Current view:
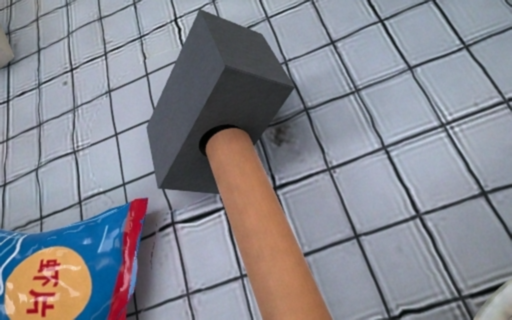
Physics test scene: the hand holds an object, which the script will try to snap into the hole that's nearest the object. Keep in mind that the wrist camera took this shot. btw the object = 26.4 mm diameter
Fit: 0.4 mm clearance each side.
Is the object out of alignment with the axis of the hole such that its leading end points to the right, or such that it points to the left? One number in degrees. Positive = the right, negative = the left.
-1
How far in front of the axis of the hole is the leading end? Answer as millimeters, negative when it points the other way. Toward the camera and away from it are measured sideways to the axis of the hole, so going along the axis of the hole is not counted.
-2.1
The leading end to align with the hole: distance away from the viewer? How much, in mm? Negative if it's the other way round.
-2.1
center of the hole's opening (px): (222, 142)
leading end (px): (227, 144)
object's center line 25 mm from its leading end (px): (240, 177)
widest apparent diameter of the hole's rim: 48 px
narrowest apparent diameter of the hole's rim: 32 px
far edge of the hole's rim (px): (227, 156)
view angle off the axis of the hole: 47°
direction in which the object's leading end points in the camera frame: [-0.32, -0.72, 0.61]
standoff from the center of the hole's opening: 1.3 mm
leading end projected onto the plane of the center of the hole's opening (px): (227, 143)
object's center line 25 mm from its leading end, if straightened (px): (240, 177)
